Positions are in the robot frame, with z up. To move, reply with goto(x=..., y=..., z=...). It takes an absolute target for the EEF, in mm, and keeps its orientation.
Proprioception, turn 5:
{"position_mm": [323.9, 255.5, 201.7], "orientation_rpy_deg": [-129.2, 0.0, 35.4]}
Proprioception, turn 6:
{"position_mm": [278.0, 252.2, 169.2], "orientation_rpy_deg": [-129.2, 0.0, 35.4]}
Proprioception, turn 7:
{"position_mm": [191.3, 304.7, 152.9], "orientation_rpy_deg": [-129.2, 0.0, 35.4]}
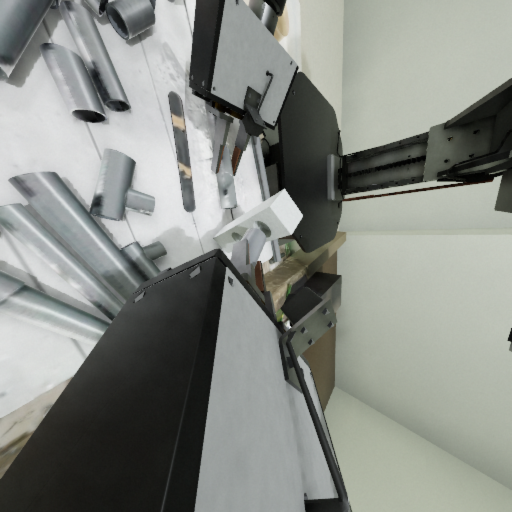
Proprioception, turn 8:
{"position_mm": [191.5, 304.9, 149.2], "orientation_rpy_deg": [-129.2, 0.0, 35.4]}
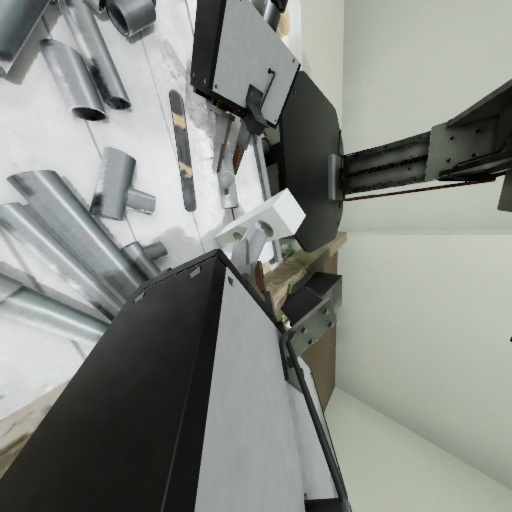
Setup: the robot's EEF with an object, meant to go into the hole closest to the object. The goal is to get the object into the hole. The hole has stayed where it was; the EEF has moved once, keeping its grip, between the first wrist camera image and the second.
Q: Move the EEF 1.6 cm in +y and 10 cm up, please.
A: goto(x=191.5, y=320.9, z=249.2)
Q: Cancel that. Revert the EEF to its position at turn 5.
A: goto(x=323.9, y=255.5, z=201.7)
